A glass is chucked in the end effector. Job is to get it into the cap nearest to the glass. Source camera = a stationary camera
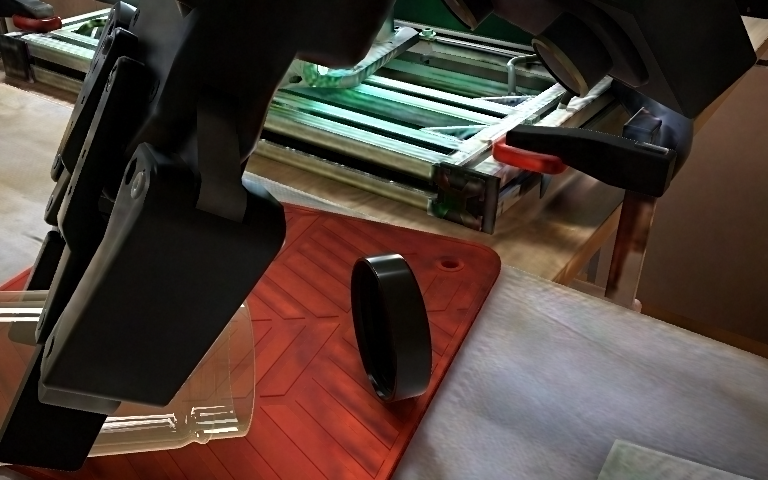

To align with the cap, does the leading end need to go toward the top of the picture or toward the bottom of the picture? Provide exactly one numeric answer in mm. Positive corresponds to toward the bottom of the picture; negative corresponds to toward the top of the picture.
-2
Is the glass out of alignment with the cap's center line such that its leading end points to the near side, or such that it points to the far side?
Far side
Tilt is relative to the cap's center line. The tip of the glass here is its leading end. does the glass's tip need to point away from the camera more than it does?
no
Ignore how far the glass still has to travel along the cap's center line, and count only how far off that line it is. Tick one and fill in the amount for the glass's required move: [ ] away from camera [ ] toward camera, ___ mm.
Away from camera, 6 mm
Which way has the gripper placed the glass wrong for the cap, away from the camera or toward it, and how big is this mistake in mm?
Toward the camera, 6 mm.
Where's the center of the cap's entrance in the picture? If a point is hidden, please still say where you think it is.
x=371, y=329
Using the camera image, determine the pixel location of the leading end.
x=240, y=362
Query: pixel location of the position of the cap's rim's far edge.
x=355, y=333
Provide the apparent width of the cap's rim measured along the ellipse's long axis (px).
140
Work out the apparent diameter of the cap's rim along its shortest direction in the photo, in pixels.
36
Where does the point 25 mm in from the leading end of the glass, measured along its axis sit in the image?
x=157, y=367
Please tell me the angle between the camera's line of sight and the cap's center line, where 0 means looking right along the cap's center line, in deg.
75
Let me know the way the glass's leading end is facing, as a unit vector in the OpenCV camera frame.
[0.93, 0.00, 0.37]
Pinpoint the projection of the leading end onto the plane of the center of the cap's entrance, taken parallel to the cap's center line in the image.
x=377, y=335
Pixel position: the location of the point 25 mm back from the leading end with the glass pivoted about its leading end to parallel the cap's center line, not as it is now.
x=157, y=379
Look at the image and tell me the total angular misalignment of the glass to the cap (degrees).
10
